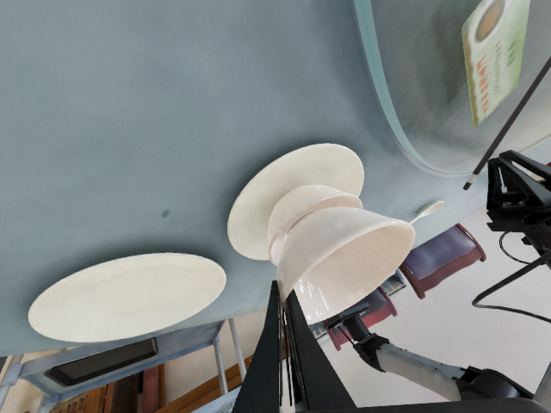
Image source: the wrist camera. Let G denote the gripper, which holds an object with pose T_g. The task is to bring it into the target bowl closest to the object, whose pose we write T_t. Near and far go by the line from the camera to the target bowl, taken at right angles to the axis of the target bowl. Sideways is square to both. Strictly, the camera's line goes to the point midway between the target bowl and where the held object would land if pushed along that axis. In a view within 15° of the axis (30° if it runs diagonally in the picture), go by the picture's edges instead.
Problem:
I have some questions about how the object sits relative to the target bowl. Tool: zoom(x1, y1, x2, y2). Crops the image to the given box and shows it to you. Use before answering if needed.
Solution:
zoom(180, 100, 380, 300)
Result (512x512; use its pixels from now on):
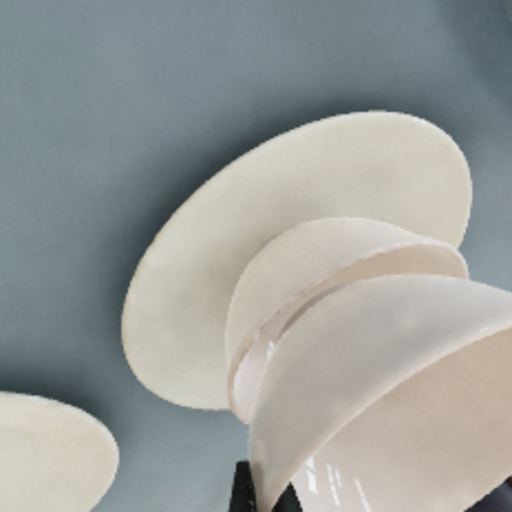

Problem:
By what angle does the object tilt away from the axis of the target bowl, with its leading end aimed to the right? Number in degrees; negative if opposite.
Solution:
-2

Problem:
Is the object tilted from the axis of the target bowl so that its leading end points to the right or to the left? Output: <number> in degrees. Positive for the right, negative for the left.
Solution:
-2

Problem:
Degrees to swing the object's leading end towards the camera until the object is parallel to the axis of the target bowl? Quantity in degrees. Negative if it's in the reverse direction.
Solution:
6

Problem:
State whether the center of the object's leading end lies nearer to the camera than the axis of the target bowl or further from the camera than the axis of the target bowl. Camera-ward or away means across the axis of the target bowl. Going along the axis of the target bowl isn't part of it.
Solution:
nearer

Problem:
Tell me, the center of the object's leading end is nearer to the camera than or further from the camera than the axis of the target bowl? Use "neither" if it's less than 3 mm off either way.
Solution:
nearer

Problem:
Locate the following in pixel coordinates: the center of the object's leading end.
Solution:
[335, 335]

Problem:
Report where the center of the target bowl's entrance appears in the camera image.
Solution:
[352, 348]

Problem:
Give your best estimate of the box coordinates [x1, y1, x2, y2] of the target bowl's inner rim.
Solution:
[235, 247, 462, 426]

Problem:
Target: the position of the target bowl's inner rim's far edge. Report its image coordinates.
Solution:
[380, 388]

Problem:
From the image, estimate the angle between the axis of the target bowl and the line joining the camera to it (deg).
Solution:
64 deg

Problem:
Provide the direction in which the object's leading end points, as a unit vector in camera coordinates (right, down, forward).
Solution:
[-0.38, -0.57, 0.73]

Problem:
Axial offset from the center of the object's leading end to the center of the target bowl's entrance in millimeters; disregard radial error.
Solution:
5 mm

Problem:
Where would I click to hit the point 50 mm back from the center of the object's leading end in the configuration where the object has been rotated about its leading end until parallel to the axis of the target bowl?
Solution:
[423, 459]

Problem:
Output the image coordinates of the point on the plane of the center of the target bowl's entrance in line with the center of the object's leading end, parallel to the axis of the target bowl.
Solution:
[328, 325]
